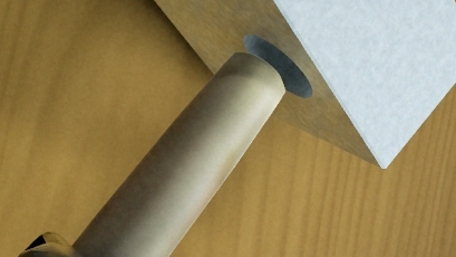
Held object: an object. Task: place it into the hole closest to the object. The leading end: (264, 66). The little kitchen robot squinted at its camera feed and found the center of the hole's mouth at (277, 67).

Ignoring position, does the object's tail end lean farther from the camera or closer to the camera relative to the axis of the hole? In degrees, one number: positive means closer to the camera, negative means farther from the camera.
1

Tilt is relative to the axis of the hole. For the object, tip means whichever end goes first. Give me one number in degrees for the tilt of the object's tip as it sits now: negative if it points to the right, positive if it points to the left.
+4°

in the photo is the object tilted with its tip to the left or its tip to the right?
left

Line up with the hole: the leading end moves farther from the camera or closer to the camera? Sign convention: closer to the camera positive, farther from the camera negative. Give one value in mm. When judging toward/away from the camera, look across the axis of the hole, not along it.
-0.1

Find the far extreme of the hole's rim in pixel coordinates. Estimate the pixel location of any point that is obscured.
(268, 76)

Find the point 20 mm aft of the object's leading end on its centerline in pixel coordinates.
(206, 141)

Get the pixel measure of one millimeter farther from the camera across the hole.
1.5

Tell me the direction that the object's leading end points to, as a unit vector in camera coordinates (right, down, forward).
[0.61, -0.76, 0.21]

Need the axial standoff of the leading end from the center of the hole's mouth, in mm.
1.9

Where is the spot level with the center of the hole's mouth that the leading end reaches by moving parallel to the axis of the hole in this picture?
(269, 60)

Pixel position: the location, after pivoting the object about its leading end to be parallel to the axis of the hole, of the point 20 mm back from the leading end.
(200, 136)
